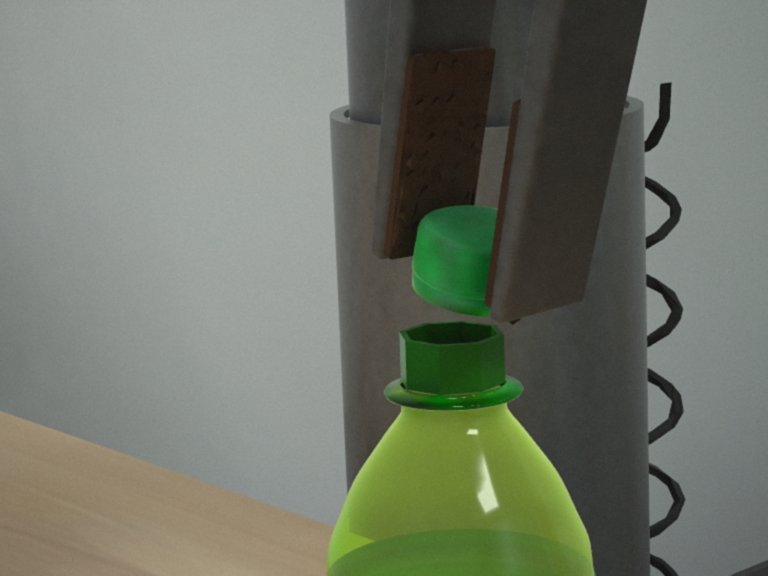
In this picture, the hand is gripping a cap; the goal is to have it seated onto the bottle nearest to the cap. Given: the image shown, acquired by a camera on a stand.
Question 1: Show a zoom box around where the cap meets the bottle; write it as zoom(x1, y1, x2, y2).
zoom(390, 140, 660, 410)
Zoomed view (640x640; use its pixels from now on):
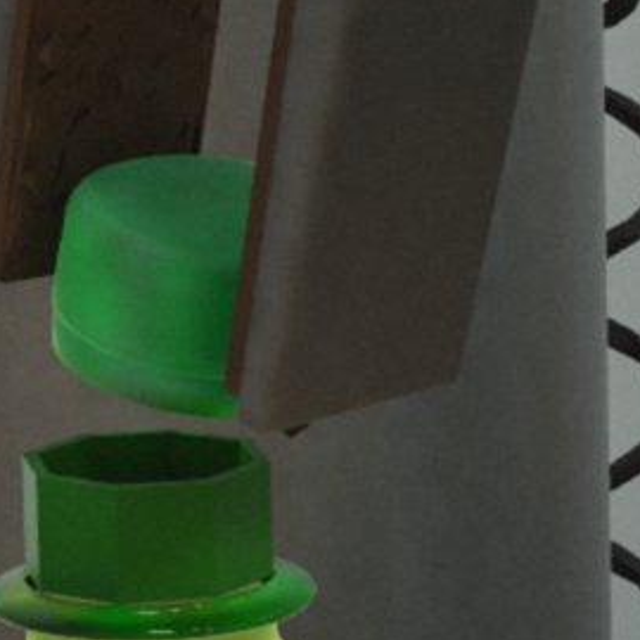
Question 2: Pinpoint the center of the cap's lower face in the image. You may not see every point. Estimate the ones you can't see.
(202, 354)
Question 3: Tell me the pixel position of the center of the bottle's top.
(145, 457)
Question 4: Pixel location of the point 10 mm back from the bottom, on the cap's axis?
(215, 258)
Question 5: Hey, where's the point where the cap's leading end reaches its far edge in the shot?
(203, 295)
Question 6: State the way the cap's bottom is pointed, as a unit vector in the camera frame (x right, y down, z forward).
[-0.11, 0.91, 0.40]
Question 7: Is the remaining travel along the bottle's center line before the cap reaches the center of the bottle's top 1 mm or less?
No
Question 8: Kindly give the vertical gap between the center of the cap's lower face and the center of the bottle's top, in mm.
11.2
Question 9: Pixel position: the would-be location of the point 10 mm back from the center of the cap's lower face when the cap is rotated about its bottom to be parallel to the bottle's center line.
(199, 252)
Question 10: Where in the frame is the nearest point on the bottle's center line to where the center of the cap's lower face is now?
(141, 344)
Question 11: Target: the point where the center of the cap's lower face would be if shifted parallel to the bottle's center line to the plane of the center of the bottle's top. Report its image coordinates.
(205, 467)
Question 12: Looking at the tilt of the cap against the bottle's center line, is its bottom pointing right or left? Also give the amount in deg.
9 degrees left
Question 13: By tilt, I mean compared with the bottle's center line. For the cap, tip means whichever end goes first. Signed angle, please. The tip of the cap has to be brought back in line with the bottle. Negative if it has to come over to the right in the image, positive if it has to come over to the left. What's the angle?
-9°
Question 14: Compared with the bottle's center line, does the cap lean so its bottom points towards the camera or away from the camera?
Away
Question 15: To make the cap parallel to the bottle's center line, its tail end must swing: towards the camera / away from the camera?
Away
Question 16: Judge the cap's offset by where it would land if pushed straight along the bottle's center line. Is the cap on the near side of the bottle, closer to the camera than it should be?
Yes
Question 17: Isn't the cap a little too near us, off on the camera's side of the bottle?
Yes
